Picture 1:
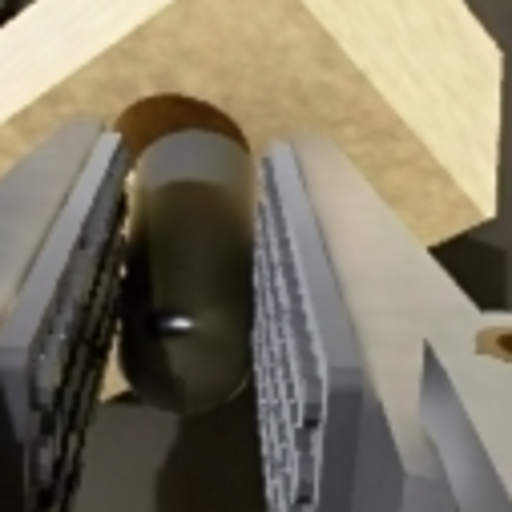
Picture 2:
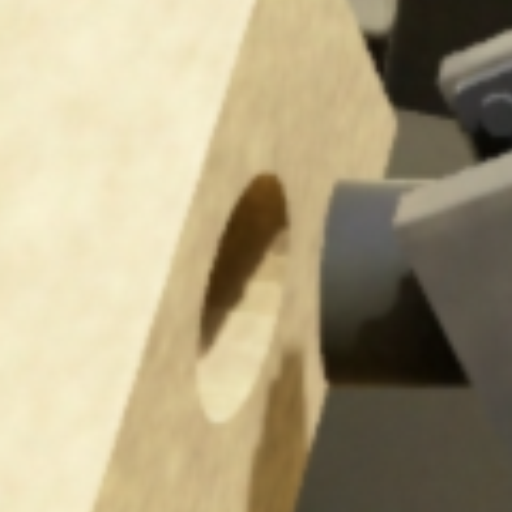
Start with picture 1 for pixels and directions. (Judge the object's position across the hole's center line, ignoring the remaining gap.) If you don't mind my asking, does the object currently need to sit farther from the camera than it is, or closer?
farther
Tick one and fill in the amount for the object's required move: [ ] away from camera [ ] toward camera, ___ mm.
Away from camera, 1.1 mm
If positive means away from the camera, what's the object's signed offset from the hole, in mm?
-1.1 mm
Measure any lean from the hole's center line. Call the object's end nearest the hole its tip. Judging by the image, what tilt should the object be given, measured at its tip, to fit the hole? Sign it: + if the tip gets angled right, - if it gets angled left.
8°
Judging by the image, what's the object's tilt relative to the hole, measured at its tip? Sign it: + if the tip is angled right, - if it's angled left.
-8°
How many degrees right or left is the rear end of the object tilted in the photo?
8° right.
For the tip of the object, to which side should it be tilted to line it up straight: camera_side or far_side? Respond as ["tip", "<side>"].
["tip", "camera_side"]
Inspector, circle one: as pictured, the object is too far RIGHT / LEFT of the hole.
Right
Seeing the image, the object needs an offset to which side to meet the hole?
The left
